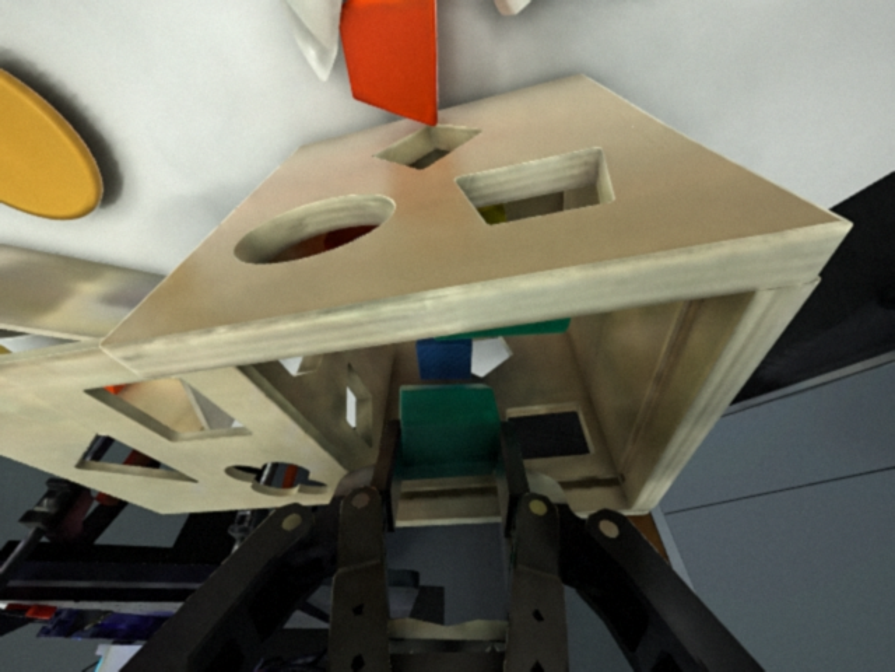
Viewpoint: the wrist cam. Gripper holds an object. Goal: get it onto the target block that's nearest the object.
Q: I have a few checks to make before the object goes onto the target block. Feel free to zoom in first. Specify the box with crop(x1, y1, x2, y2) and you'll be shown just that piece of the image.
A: crop(300, 300, 540, 540)
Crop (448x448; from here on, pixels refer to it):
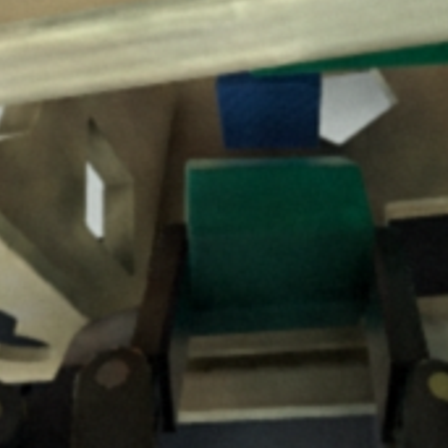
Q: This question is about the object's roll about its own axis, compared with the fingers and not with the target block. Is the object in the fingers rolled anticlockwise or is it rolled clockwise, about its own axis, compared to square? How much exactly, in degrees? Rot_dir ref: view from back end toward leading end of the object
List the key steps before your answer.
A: Across its leading end, its midline runs from [185, 177] to [337, 173]
Square in the fingers, that would run from [185, 182] to [338, 168]
So it's rolled about 7° clockwise
Final answer: clockwise, 7°
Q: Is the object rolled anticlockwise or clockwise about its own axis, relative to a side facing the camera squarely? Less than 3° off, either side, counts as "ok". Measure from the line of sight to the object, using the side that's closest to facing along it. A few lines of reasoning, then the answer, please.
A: Across its leading end, its midline runs from [185, 177] to [337, 173]
Square to the camera, that would run from [186, 184] to [338, 165]
So it's rolled about 10° clockwise
Final answer: clockwise
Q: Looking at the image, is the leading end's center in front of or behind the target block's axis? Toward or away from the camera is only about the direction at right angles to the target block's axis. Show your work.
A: Leading end at [262, 175], target block at [269, 120]
Gap along the axis ≈ 20.9 mm
Pushed straight on, it lands at [264, 113]
Its miss has a component of 5.9 px toward the viewer
Scale that way ≈ 2.2 px/mm
Offset = 5.9 / 2.2 = 2.7 mm
Final answer: in front
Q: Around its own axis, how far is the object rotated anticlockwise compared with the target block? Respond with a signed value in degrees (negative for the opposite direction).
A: -8
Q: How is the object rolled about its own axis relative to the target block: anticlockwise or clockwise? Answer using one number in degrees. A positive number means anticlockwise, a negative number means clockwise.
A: -8
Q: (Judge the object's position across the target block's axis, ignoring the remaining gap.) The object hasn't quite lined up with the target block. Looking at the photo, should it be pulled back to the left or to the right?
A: It should be pulled back to the right.
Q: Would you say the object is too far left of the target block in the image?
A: Yes
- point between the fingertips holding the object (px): [280, 251]
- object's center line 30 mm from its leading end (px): [275, 285]
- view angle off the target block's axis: 51°
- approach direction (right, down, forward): [0.01, -0.72, 0.70]
